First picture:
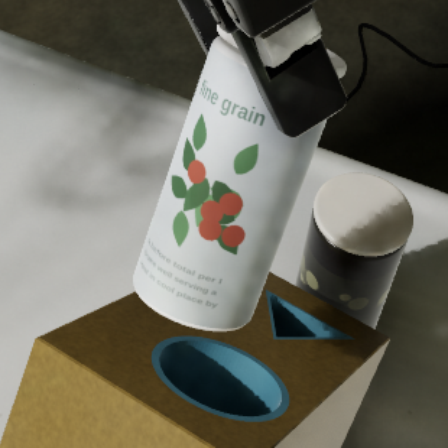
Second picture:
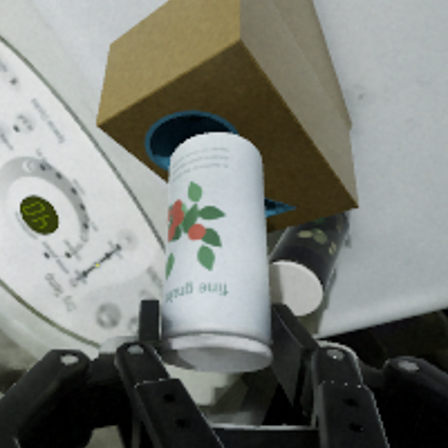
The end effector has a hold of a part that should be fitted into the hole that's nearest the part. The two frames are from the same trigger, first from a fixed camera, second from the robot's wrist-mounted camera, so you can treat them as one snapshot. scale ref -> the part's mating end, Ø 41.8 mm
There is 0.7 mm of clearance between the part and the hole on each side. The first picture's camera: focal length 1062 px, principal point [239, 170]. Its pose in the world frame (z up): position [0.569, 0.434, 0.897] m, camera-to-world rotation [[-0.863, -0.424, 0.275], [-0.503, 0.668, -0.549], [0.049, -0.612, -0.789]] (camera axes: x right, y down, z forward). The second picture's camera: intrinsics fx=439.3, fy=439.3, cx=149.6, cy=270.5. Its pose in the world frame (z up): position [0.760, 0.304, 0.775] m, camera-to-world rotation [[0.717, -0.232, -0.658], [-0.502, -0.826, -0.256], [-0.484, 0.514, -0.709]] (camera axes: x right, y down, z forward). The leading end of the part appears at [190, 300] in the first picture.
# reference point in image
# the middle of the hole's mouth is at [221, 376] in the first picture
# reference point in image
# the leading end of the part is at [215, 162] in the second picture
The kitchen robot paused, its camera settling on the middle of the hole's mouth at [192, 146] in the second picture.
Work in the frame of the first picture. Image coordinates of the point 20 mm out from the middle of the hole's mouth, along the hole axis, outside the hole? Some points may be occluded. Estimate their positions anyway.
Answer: [241, 326]

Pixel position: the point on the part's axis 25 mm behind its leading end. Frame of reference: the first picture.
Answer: [215, 234]

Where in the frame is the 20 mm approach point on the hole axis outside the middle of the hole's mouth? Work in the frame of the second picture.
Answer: [190, 178]

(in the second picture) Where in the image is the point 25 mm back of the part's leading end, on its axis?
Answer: [214, 208]

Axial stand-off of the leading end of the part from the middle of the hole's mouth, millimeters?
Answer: 21.3 mm

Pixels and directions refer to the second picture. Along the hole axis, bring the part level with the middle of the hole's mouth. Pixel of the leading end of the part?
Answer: [216, 126]

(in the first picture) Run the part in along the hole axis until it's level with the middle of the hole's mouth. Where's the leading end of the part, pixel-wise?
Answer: [170, 354]

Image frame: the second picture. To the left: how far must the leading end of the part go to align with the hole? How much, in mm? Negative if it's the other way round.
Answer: 11.5

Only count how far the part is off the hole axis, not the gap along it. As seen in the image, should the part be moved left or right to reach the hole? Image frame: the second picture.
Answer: Left

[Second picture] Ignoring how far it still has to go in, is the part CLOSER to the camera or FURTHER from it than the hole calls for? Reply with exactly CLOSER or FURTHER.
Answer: CLOSER

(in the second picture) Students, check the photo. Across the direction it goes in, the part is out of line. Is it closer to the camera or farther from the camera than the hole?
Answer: Closer

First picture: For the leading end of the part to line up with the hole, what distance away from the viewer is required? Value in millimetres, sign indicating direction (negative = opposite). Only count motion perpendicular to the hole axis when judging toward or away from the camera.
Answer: -0.9
